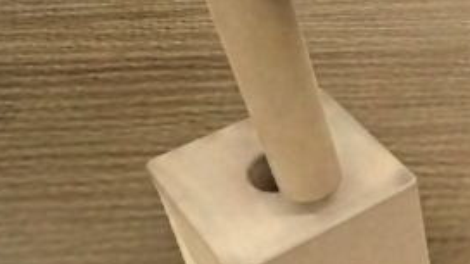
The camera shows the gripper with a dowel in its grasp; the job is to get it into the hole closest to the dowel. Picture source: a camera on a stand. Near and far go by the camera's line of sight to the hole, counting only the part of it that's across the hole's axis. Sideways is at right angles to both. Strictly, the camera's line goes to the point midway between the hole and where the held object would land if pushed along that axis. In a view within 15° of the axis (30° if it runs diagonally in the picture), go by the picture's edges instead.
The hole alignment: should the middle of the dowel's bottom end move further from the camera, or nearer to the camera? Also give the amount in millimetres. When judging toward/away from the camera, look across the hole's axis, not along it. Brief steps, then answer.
Lower end at (311, 180), hole at (279, 168)
Gap along the axis ≈ 2.2 mm
Pushed straight in, it lands at (314, 190)
Its miss has a component of 31.0 px nearer to the camera
Scale that way ≈ 4.57 px/mm
Offset = 31.0 / 4.57 = 6.8 mm
=> further, 6.8 mm

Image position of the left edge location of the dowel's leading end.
(279, 190)

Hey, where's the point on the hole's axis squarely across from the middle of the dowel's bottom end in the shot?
(276, 158)

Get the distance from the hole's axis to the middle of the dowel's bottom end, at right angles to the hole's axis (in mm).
7.7 mm
